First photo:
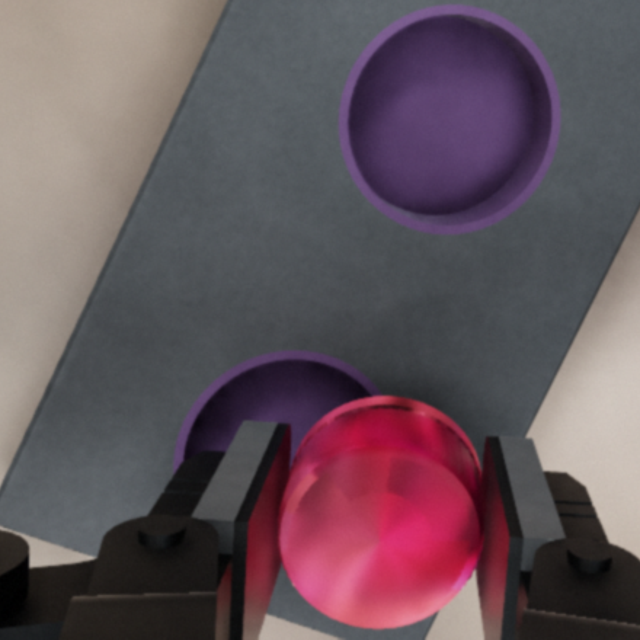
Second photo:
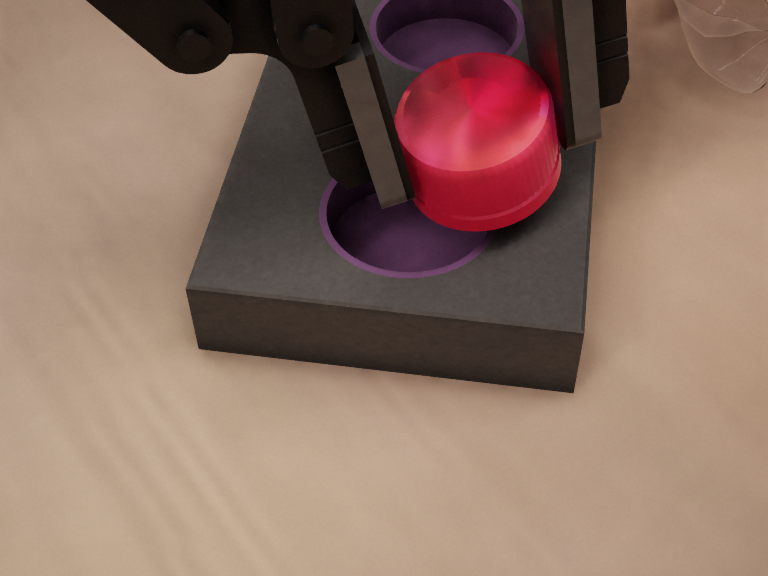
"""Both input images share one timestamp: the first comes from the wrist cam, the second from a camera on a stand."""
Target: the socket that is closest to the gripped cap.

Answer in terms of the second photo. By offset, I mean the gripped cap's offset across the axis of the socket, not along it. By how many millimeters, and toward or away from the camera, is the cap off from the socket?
3.1 mm away from the camera.

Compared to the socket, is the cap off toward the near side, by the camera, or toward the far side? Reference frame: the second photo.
Toward the far side, 3.1 mm.

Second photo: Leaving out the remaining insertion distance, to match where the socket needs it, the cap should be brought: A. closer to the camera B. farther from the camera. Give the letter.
A

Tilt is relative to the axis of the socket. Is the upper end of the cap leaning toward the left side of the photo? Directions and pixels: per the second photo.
Yes

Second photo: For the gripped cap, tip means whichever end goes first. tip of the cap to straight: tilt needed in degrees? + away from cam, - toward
-8°

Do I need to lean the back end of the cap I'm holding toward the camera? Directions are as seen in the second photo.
No.

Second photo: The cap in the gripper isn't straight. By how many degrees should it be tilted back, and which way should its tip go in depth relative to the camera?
8°, tip toward the camera

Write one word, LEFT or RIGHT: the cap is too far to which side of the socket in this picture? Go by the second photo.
RIGHT

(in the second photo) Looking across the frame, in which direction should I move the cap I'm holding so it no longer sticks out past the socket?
To the left.
